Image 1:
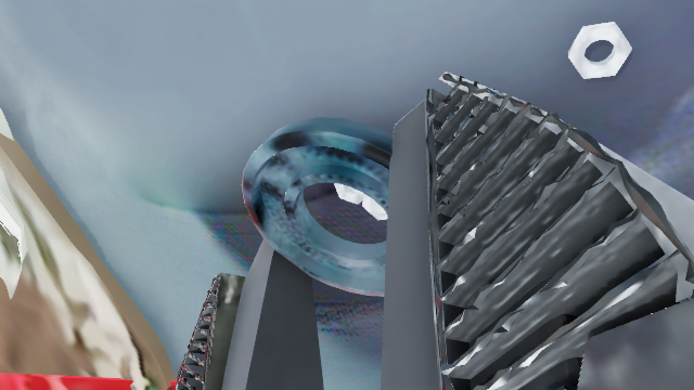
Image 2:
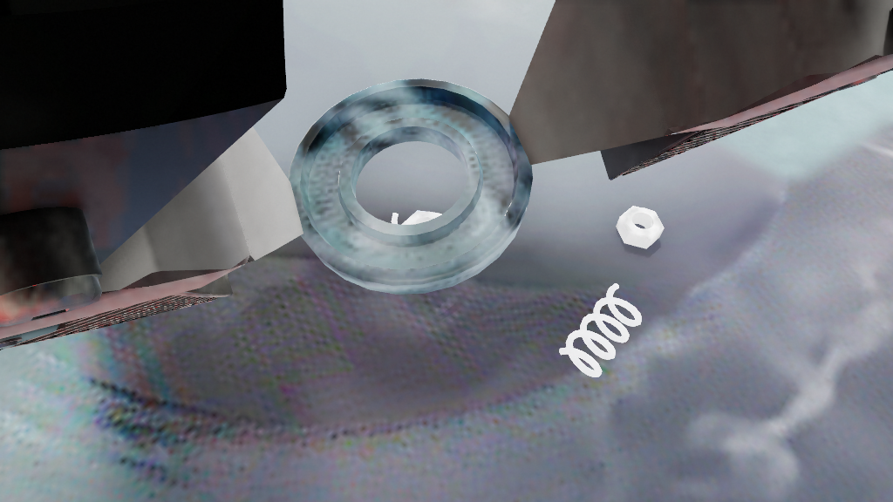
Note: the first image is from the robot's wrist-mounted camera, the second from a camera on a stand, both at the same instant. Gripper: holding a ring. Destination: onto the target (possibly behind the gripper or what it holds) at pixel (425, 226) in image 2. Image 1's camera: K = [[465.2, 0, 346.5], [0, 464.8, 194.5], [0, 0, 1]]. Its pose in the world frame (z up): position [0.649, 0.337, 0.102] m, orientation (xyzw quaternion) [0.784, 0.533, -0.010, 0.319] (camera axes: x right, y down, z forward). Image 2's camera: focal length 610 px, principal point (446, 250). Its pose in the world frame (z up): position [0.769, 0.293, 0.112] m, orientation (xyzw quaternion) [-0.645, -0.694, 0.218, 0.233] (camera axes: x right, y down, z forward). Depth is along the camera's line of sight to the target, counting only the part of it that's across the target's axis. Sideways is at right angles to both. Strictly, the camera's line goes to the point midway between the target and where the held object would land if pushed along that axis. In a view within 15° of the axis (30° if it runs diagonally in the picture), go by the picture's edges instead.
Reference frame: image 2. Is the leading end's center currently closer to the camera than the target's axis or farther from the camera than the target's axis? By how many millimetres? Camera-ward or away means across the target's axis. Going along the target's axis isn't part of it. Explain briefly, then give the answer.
Image 2: leading end at (411, 187), target at (425, 226)
Image 1: leading end at (350, 208), target at (380, 204)
Let g be the gap along the axis, d the offset away from image 2's camera, and s the offset to the right in image 2
s ≈ -2.8 mm
In image 2 it looks 7.9 mm out along the axis: 0.63 g + 0.77 d + 0.01 s = 7.9
In image 1 it looks 4.0 mm out along the axis: 0.59 g - 0.46 d - 0.67 s = 4.0
Solving: g = 7.1 mm, d = 4.5 mm
Answer: 4.5 mm farther

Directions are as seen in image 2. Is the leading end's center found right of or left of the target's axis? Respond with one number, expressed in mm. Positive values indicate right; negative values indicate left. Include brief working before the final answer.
Leading end at (411, 187), target at (425, 226)
Gap along the axis ≈ 7.2 mm
Pushed straight on, it lands at (411, 210)
Its miss has a component of 13.3 px left
Scale that way ≈ 4.78 px/mm
Offset = 13.3 / 4.78 = 2.8 mm
Answer: -2.8

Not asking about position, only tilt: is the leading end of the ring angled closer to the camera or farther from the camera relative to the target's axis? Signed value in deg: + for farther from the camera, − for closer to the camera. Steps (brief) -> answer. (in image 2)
If it were straight, the ring would be seen about 43° from end-on
It's seen about 33° from end-on
Its tail end leans 43 - 33 = 10° closer to the camera, so its leading end points farther from the camera
Answer: 10

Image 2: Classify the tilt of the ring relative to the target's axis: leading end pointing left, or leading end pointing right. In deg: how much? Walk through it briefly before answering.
Leading end at (411, 187)
10 mm back along its center line: (405, 158)
If it were straight, that would be at (411, 151)
The difference has a component of 5.6 px left
At about 5.31 px/mm, that's 5.6 / 5.31 = 1.1 mm
Its tail end leans asin(1.1 / 10) = 6° that way, so its leading end points right
Answer: 6° right
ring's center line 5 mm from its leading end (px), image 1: (342, 223)
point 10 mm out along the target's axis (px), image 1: (366, 227)
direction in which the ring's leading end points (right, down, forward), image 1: [0.34, -0.66, 0.67]
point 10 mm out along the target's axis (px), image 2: (425, 194)
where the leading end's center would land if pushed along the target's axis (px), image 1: (361, 192)
